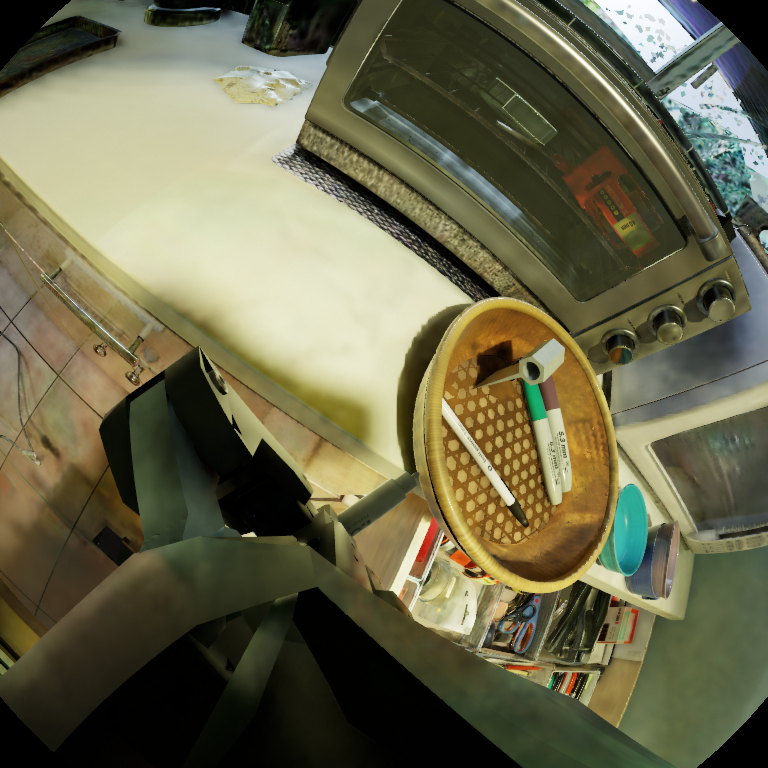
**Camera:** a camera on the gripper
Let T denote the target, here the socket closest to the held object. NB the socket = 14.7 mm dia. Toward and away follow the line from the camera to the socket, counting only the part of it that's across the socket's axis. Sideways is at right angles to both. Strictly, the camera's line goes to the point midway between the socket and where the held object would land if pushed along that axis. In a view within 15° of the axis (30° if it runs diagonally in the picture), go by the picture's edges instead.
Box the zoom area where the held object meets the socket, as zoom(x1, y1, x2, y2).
zoom(290, 260, 640, 610)
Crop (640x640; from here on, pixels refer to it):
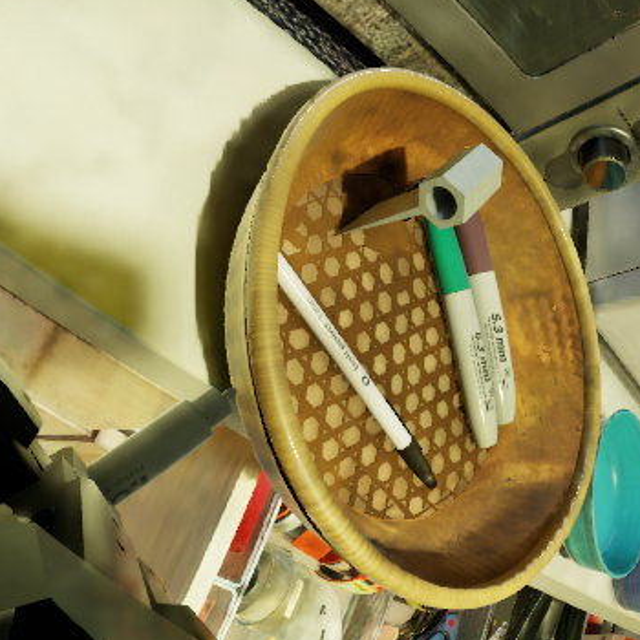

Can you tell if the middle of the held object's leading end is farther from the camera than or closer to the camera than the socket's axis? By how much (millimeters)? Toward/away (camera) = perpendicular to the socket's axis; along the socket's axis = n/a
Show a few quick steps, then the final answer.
Leading end at (236, 389), socket at (441, 203)
Gap along the axis ≈ 129.4 mm
Pushed straight in, it lands at (457, 203)
Its miss has a component of 12.4 px closer to the camera
Scale that way ≈ 2.02 px/mm
Offset = 12.4 / 2.02 = 6.1 mm
Final answer: Closer, 6.1 mm

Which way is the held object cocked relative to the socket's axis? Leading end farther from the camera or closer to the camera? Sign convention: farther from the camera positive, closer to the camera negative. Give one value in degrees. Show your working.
If it were straight, the held object would be seen about 60° from end-on
It's seen about 69° from end-on
Its tail end leans 69 - 60 = 9° farther from the camera, so its leading end points closer to the camera
Final answer: -9
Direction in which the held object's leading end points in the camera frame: [0.79, -0.45, 0.41]
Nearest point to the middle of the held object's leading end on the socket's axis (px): (217, 383)
